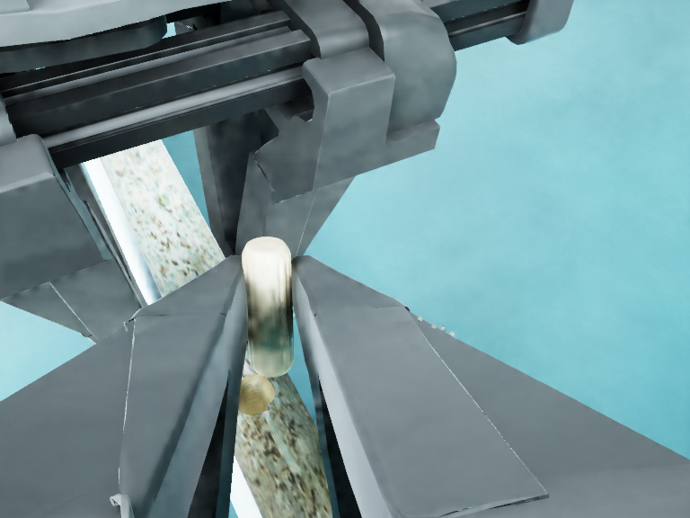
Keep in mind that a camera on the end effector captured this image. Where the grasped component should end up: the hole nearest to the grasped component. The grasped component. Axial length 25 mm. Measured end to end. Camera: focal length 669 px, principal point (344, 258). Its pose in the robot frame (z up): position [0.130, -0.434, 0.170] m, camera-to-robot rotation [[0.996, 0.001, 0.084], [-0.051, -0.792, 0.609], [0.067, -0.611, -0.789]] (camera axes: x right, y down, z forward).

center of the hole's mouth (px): (253, 394)
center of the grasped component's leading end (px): (272, 367)
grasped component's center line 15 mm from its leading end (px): (268, 295)
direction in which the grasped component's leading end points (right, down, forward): [-0.01, 0.89, 0.46]
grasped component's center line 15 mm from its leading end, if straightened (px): (270, 322)
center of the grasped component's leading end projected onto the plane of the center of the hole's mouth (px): (273, 390)
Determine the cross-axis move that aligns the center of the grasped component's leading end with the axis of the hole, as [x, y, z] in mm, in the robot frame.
[-3.7, -0.8, 0.0]
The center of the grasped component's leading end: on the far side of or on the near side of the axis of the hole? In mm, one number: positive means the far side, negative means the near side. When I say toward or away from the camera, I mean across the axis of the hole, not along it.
0.5
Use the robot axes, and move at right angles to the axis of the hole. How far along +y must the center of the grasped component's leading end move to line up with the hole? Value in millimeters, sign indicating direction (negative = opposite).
-0.8
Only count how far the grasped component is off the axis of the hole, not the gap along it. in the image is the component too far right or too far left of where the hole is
too far right
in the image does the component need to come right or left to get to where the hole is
left
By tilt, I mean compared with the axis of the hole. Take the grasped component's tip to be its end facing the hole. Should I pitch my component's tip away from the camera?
Yes.
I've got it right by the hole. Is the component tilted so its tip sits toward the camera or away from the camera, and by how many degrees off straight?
Tip toward the camera, 25°
